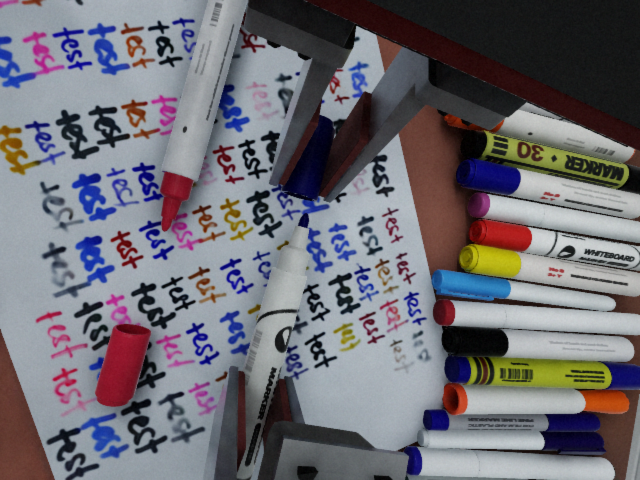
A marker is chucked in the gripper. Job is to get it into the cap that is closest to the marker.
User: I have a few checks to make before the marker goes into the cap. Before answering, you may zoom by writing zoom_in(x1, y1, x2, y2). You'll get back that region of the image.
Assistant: zoom_in(240, 170, 370, 300)
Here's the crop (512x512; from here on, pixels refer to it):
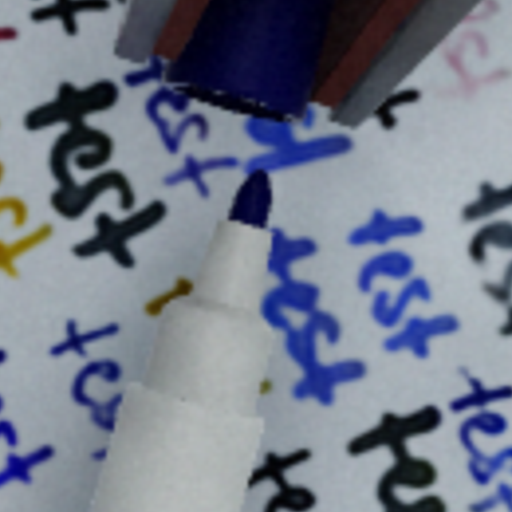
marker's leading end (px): x=262, y=167
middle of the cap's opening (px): x=231, y=103
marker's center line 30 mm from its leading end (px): x=188, y=428
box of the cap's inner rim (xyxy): [172, 85, 291, 121]
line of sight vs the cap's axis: 83.5°
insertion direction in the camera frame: [0.26, -0.97, 0.02]
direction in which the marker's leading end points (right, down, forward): [0.27, -0.96, 0.05]
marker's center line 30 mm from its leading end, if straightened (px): x=191, y=428
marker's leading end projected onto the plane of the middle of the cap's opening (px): x=276, y=117
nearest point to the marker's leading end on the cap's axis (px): x=218, y=154
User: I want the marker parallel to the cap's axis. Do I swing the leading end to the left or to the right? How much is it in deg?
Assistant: left, 0.7°
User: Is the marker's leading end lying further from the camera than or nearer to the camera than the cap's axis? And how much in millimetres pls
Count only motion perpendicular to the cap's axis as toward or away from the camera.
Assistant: Hard to tell from this view: somewhere between 10.0 mm nearer and 6.0 mm further. I'd look again from closer, or from another side.
